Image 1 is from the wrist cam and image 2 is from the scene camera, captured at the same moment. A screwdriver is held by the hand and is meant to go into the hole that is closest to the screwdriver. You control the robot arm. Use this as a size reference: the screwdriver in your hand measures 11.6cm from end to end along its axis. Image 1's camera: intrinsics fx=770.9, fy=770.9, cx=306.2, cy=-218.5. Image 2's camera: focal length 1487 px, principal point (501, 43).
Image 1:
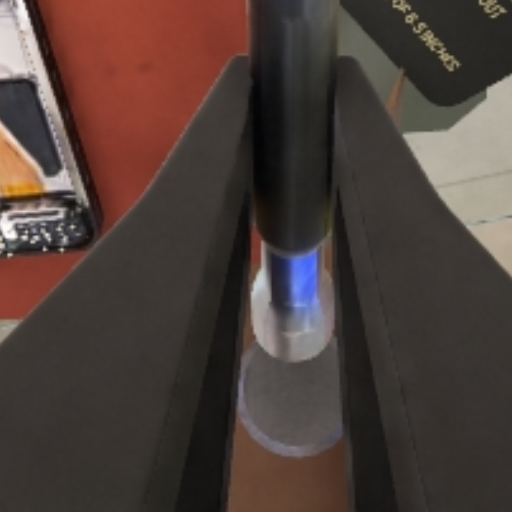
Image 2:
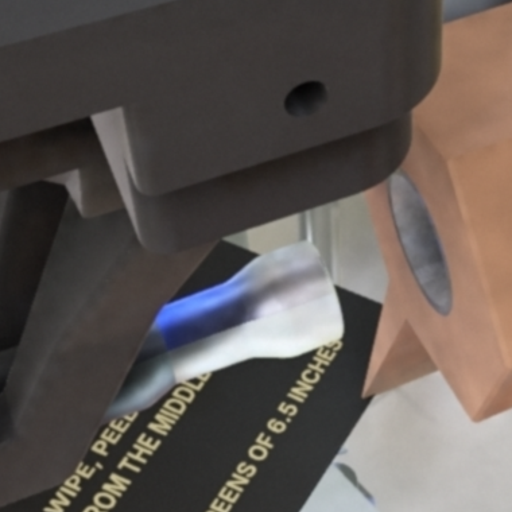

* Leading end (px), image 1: (293, 320)
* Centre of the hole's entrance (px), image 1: (297, 385)
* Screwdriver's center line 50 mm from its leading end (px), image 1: (292, 63)
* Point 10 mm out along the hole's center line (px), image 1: (297, 343)
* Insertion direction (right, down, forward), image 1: [0.00, 0.92, 0.39]
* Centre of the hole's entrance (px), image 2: (418, 240)
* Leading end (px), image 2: (325, 288)
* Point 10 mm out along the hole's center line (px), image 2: (341, 268)
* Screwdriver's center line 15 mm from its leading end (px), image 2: (202, 333)
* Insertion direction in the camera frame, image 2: [0.89, -0.29, 0.34]
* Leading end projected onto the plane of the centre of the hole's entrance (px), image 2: (420, 252)
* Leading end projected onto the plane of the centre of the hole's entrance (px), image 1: (293, 372)

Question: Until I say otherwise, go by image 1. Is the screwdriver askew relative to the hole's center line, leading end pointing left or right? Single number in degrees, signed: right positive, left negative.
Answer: 0.0

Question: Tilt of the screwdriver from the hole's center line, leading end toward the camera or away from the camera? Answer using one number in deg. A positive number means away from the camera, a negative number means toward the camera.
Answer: 0.3

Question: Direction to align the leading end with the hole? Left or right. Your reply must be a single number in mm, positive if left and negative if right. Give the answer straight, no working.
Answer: -1

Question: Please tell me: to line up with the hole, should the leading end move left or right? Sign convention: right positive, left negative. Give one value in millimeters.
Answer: 1

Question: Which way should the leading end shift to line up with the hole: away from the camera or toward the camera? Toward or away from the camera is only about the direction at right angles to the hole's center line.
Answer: Toward

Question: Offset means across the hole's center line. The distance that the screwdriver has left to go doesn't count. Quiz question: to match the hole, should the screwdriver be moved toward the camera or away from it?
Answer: Toward it
